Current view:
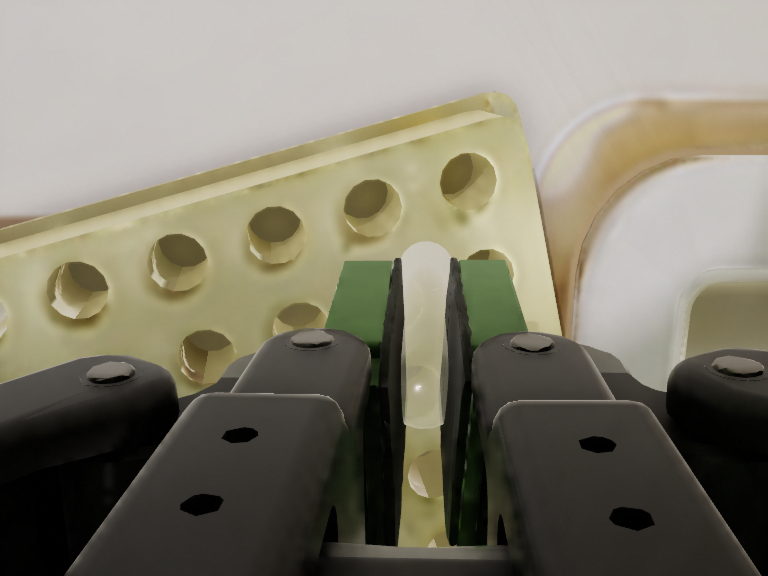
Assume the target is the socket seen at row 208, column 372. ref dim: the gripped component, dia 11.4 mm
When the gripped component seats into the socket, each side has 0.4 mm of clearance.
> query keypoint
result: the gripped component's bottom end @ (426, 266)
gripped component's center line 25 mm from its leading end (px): (425, 300)
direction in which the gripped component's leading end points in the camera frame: [0.05, -0.27, 0.96]
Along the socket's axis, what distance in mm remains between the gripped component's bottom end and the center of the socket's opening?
Unclear when looking along the axis: roughly 0 to 10 mm. A side view would settle it.
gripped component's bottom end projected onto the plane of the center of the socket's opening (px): (422, 262)
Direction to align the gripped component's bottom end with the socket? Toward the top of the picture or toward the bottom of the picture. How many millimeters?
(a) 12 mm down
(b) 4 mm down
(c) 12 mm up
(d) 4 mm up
c
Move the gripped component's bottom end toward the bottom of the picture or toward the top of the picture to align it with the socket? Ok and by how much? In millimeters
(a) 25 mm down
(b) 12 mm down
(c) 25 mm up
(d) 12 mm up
d
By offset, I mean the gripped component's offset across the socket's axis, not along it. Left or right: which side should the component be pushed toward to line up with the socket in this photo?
left
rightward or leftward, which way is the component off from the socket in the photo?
rightward
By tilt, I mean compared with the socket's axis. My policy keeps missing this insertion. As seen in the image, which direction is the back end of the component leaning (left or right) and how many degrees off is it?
Left, 11 degrees
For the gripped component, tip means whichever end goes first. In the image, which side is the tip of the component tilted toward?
Right
